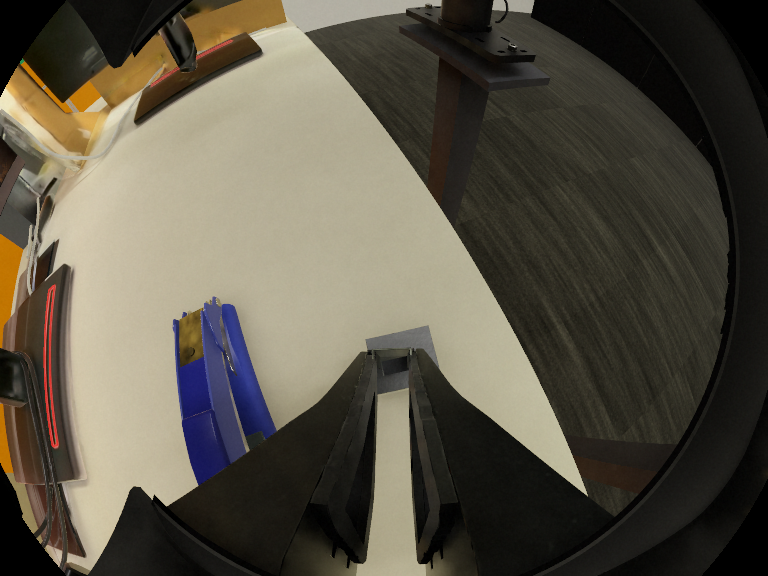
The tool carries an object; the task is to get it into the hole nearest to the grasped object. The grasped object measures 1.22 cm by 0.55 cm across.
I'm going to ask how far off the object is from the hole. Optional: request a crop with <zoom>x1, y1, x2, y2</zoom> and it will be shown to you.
<zoom>320, 320, 420, 420</zoom>
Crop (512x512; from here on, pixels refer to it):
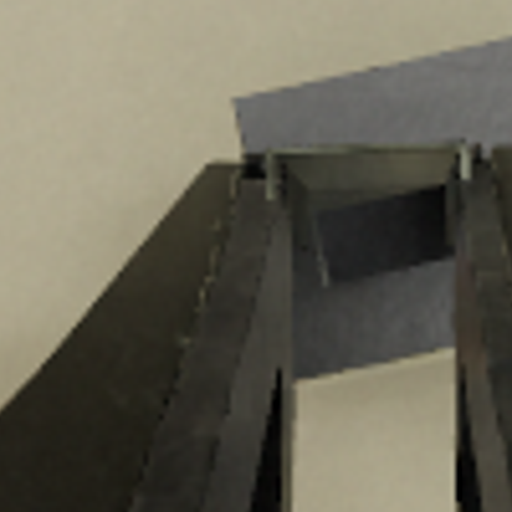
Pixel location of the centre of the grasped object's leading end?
(377, 213)
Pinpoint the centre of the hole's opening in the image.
(403, 214)
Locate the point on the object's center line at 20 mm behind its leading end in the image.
(372, 201)
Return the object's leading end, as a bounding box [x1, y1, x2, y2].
[302, 177, 453, 249]
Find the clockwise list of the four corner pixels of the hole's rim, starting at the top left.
(301, 183), (481, 143), (506, 244), (323, 286)
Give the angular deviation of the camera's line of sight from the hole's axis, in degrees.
7
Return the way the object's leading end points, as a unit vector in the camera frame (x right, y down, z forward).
[0.05, 0.29, 0.96]
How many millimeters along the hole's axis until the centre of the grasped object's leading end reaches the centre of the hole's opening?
Unclear from nearly end-on: roughly 1 to 15 mm. A look from the side would help.
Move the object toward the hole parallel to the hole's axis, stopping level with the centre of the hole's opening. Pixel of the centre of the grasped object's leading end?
(378, 220)
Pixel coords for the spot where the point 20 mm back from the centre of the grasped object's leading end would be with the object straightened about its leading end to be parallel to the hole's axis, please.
(373, 178)
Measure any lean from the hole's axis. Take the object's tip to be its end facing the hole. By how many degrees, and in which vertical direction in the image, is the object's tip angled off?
5° up
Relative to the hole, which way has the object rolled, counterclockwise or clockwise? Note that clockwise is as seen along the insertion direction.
clockwise
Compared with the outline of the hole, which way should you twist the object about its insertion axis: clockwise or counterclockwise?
Twist it counterclockwise.
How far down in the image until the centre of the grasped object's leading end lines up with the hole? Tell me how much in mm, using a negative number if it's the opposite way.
0
